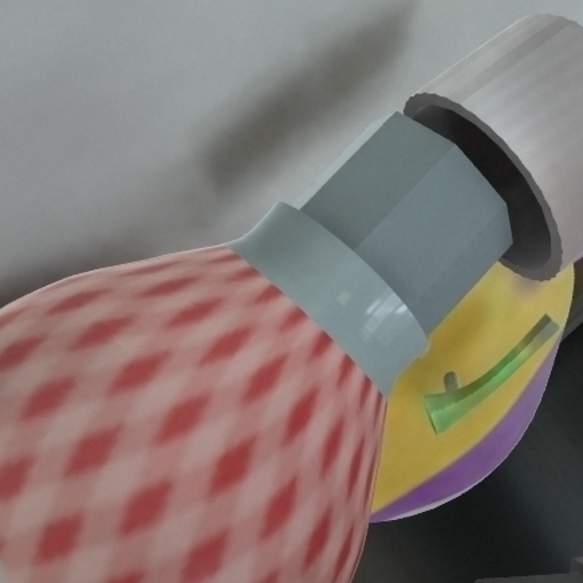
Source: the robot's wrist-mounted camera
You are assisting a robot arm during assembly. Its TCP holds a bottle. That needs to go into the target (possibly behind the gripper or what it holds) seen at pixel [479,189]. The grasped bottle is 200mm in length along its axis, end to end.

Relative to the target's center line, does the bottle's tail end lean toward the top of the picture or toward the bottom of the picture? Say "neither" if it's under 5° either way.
Down

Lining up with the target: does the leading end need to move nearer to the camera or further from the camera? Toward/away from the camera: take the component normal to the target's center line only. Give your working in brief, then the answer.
Leading end at (443, 179), target at (479, 189)
Gap along the axis ≈ 2.5 mm
Pushed straight in, it lands at (456, 169)
Its miss has a component of 6.8 px further from the camera
Scale that way ≈ 2.82 px/mm
Offset = 6.8 / 2.82 = 2.4 mm
Answer: Nearer

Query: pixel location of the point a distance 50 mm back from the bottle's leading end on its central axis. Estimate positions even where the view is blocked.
(187, 446)

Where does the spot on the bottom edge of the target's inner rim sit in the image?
(539, 269)

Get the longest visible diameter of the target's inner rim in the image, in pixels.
199 px

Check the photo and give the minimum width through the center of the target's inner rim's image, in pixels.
77 px

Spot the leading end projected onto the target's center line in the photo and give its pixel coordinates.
(466, 199)
